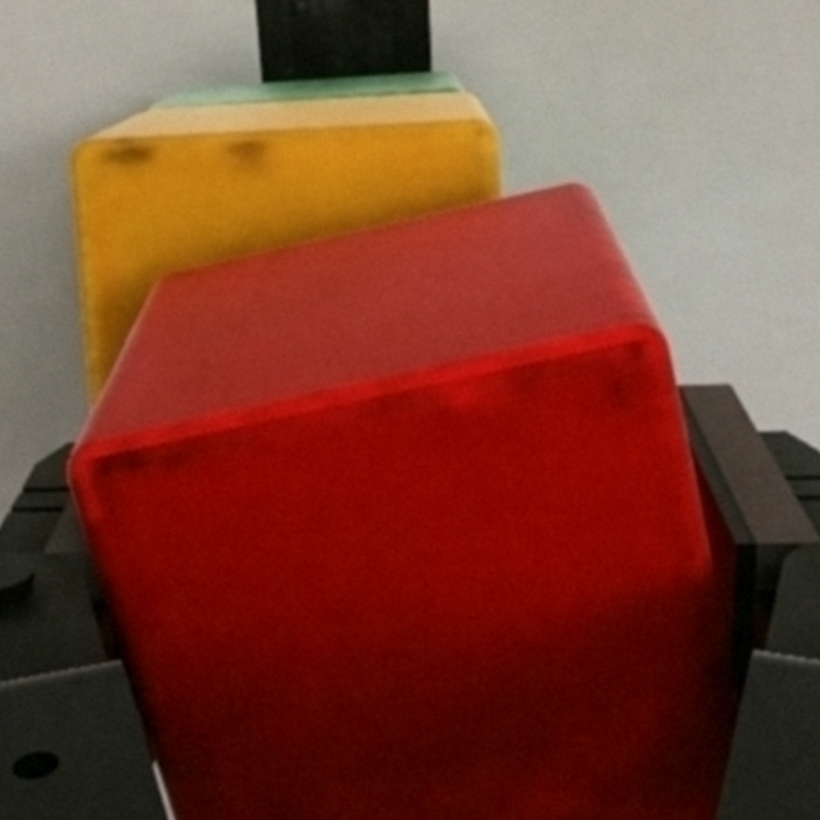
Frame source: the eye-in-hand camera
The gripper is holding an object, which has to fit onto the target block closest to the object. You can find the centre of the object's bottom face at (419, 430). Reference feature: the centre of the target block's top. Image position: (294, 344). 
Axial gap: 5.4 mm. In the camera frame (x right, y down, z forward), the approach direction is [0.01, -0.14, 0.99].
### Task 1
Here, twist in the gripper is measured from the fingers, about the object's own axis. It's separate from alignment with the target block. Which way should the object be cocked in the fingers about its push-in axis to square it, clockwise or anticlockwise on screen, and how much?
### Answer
clockwise, 12°
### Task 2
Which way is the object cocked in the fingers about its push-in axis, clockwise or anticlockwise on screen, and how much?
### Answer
anticlockwise, 12°
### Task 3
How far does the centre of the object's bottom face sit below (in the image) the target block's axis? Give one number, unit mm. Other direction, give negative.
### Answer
+8
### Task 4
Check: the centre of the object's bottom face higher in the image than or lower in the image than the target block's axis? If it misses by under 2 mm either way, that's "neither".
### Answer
lower
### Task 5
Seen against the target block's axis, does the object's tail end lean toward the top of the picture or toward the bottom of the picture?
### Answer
down
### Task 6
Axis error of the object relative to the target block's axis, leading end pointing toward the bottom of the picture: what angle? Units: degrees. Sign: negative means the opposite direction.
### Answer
-7
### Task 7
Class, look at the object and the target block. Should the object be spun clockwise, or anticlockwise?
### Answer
clockwise
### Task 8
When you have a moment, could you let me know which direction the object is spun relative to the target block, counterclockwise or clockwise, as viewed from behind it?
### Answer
Counterclockwise
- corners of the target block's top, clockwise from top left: (66, 144), (496, 122), (514, 537), (100, 557)
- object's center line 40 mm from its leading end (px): (426, 625)
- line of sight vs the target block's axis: 14°
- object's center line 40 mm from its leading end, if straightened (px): (422, 570)
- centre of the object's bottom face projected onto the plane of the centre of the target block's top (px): (419, 416)
